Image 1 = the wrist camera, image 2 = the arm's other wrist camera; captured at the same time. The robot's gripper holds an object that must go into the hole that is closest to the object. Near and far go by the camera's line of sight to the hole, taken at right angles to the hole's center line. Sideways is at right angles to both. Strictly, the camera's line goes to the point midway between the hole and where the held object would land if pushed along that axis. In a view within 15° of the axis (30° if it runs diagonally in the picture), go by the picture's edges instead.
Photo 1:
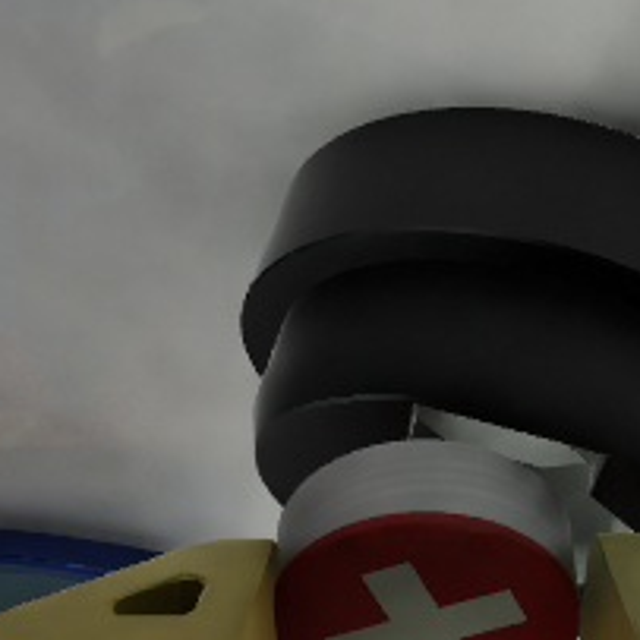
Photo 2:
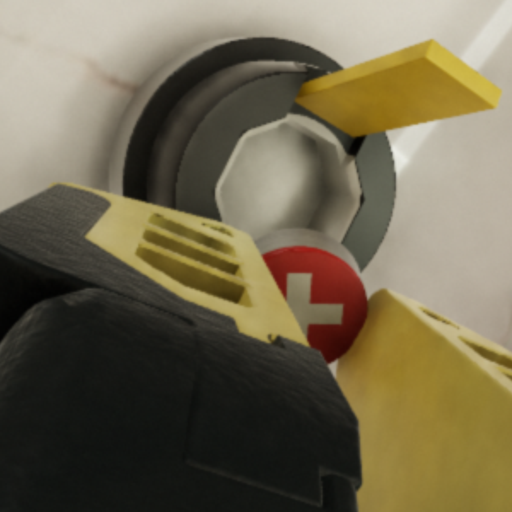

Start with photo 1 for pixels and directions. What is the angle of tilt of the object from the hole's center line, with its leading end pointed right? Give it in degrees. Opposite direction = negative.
-12
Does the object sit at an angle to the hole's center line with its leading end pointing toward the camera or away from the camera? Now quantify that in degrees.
Away, 20 degrees
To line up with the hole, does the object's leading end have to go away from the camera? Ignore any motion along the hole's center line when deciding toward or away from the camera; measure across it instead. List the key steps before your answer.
Photo 1: leading end at (424, 540), hole at (483, 513)
Photo 2: leading end at (294, 288), hole at (287, 205)
Let g be the gap along the axis, d the offset away from photo 1's camera, and s the offset to the right in photo 1
s ≈ -4.0 mm
In photo 1 it looks 3.0 mm out along the axis: 0.92 g + 0.39 d + 0.01 s = 3.0
In photo 2 it looks 11.8 mm across the axis (down is positive): -1.0 d - 0.05 s = 11.8
Solving: g = 8.2 mm, d = -11.6 mm
Answer: Yes
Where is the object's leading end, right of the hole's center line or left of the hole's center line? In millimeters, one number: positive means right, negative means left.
-4.0
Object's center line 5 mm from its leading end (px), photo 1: (424, 595)
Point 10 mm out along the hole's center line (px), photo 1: (456, 626)
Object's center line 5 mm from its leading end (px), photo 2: (296, 303)
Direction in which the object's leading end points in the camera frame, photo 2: [-0.06, -0.44, 0.90]
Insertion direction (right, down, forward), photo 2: [-0.42, -0.24, 0.88]
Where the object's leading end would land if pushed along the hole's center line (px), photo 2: (275, 275)
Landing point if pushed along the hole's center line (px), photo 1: (450, 443)
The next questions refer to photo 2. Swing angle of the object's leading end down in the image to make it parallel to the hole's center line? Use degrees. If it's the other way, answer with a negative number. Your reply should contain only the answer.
20
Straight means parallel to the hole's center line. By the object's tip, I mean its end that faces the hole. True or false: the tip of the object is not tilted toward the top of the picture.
False
